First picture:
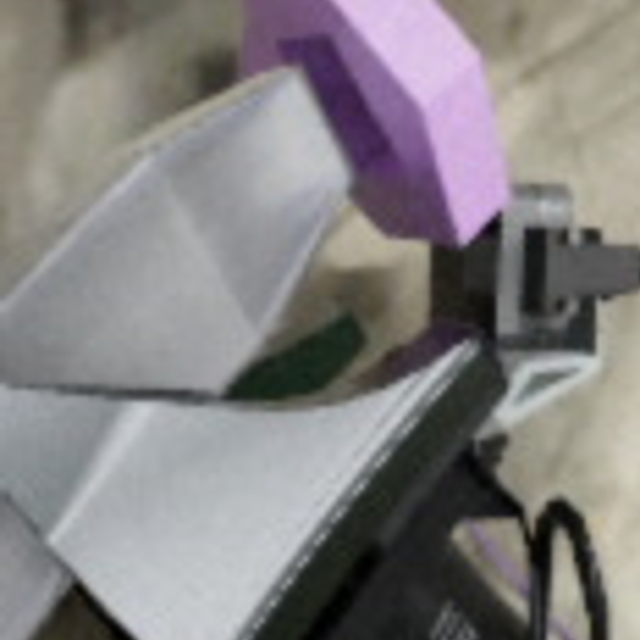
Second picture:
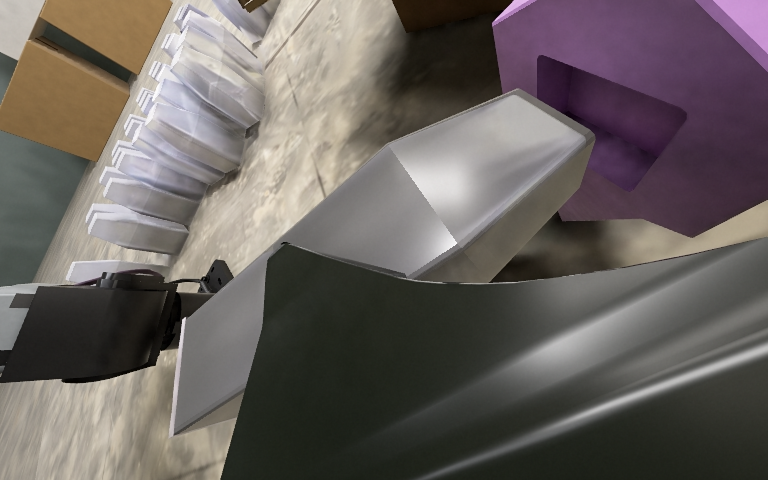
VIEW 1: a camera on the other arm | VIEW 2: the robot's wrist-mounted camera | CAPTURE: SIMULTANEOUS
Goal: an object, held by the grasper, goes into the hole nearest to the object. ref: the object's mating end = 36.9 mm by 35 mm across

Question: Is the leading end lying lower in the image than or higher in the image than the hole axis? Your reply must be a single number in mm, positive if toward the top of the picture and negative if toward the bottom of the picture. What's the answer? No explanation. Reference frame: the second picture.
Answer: +4.5
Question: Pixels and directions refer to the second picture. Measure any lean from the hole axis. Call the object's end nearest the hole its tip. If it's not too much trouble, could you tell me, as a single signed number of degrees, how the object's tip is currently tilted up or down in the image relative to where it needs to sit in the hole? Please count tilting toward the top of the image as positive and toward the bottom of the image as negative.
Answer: -4°
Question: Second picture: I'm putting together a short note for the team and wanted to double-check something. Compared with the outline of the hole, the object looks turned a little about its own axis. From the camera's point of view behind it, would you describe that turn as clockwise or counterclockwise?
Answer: Counterclockwise
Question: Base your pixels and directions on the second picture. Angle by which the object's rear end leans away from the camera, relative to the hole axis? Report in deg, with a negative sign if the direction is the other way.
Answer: -1
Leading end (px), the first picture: x=307, y=125
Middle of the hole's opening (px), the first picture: x=340, y=110
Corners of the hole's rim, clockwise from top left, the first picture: x=273, y=41, x=331, y=33, x=414, y=181, x=351, y=177
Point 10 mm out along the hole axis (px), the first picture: x=311, y=139
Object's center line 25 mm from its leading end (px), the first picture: x=230, y=196
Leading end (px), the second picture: x=548, y=140
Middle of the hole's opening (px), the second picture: x=586, y=127
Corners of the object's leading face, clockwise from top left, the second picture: x=515, y=84, x=599, y=133, x=579, y=191, x=519, y=144
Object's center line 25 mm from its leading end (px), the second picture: x=482, y=187
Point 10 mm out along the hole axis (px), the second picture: x=557, y=150
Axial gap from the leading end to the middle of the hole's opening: 9.9 mm
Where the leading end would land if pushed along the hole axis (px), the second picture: x=576, y=117
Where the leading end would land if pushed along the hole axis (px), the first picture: x=336, y=96
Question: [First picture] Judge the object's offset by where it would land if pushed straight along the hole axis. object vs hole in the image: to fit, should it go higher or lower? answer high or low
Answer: low
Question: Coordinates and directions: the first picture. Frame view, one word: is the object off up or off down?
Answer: up
